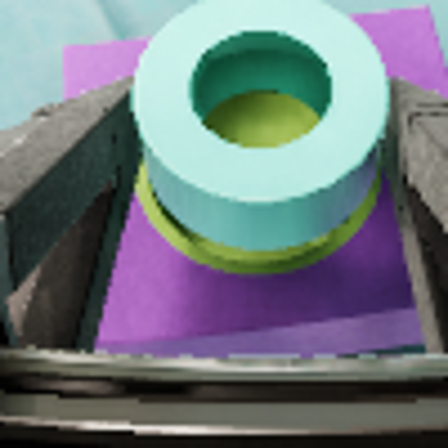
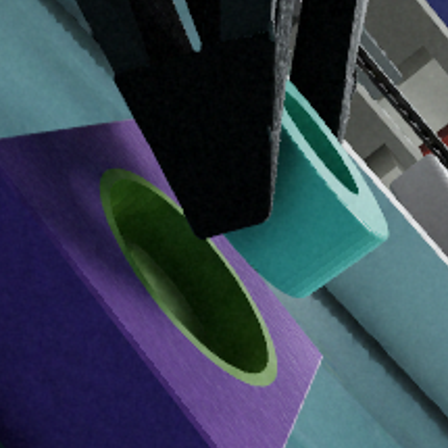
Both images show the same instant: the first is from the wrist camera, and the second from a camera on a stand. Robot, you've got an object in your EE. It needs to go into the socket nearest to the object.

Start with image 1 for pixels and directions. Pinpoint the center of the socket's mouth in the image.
(257, 158)
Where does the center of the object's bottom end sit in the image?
(261, 144)
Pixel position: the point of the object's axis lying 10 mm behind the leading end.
(261, 115)
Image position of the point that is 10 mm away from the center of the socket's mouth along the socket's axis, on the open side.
(256, 134)
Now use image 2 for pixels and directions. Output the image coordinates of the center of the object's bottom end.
(236, 201)
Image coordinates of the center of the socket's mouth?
(191, 273)
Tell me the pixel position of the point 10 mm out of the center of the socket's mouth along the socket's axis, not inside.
(232, 240)
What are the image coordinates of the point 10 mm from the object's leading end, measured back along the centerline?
(279, 169)
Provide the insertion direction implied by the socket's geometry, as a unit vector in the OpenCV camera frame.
[-0.76, 0.63, 0.17]
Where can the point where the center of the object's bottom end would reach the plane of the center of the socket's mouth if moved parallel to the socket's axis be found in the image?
(174, 251)
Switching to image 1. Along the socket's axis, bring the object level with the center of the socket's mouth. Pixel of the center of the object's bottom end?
(263, 180)
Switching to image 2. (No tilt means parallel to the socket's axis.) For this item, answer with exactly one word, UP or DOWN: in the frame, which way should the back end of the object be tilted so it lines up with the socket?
UP
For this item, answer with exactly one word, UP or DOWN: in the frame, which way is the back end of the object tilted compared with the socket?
DOWN
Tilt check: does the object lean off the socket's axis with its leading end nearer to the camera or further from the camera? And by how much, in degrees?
1 degree further
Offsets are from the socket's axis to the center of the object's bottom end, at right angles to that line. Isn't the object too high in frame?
Yes
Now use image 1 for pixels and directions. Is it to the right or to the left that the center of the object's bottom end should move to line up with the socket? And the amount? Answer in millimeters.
0.9 mm left
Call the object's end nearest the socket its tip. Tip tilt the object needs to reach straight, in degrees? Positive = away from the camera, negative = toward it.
+2°
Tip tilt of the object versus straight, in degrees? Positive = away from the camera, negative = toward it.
-2°
